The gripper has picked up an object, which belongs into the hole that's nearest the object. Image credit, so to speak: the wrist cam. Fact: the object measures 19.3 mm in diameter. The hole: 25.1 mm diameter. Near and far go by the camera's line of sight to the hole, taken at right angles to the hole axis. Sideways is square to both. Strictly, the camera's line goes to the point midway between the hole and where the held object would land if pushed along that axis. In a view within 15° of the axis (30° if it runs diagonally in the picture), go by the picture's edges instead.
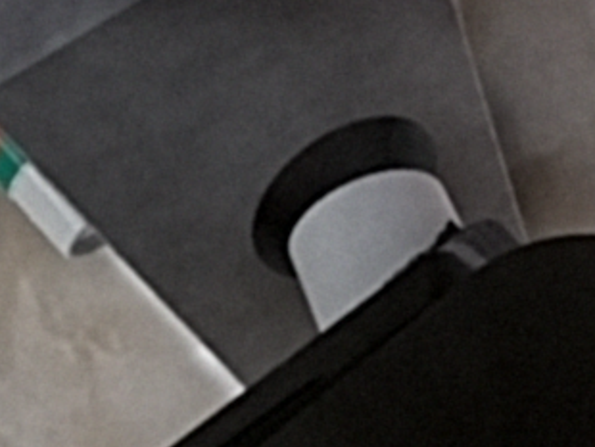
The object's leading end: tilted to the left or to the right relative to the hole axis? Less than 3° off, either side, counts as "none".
Right
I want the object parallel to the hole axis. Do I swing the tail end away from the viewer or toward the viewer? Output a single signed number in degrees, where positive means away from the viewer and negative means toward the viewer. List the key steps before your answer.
If it were straight, the object would be seen about 55° from end-on
It's seen about 59° from end-on
Its tail end leans 59 - 55 = 4° away from the viewer, so its leading end points toward the viewer
Final answer: -4
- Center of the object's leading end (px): (368, 224)
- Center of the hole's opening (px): (348, 200)
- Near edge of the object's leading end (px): (340, 187)
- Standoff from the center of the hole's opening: 4.6 mm
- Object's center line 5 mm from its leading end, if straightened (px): (389, 253)
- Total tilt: 11°
